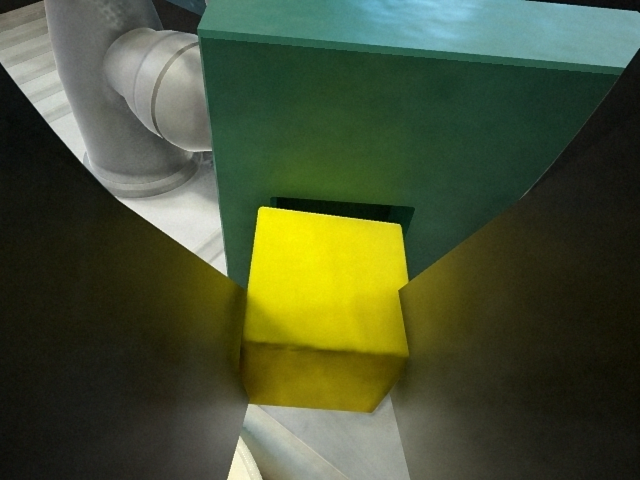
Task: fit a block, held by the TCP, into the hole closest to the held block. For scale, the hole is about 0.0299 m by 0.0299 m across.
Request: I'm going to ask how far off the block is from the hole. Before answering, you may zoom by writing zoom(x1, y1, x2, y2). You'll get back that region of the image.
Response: zoom(120, 90, 480, 450)
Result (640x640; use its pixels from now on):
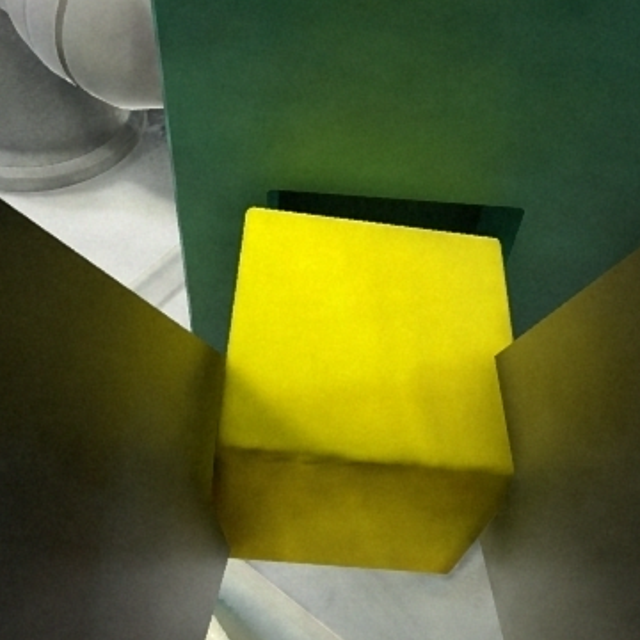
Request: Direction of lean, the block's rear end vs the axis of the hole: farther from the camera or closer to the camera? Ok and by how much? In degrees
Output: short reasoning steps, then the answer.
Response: If it were straight, the block would be seen about 51° from end-on
It's seen about 53° from end-on
Its rear end leans 53 - 51 = 2° farther from the camera, so its leading end points closer to the camera
Answer: Farther, 2°
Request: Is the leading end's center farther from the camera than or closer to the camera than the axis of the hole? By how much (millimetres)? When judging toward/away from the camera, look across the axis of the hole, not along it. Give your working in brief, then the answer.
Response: Leading end at (354, 296), hole at (383, 281)
Gap along the axis ≈ 2.6 mm
Pushed straight in, it lands at (355, 280)
Its miss has a component of 0.4 px closer to the camera
Scale that way ≈ 4.96 px/mm
Offset = 0.4 / 4.96 = 0.1 mm
Answer: Closer, 0.1 mm
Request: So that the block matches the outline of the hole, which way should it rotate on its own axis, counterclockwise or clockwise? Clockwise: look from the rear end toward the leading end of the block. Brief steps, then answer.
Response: Across its leading end, its midline runs from (239, 283) to (466, 309)
Matched to the hole, that would run from (239, 289) to (468, 303)
So it's rolled about 5° clockwise
Answer: Counterclockwise
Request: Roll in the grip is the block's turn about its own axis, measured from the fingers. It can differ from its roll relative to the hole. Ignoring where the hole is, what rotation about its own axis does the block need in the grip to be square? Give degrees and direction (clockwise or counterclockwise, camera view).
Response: 10° counterclockwise
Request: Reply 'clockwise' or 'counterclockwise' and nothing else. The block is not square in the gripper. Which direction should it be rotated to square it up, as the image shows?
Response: counterclockwise
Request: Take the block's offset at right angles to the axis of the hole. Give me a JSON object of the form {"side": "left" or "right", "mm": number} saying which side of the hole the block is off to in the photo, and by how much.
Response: {"side": "left", "mm": 3.6}
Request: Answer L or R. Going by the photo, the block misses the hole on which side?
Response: L
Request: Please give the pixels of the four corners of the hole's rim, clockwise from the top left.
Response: (267, 189), (525, 208), (475, 354), (267, 341)
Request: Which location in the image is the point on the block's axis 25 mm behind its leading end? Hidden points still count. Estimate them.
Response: (351, 483)
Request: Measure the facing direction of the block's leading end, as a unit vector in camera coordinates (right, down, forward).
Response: [0.01, -0.78, 0.63]
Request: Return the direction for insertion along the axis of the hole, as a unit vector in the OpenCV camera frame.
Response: [0.02, -0.76, 0.65]
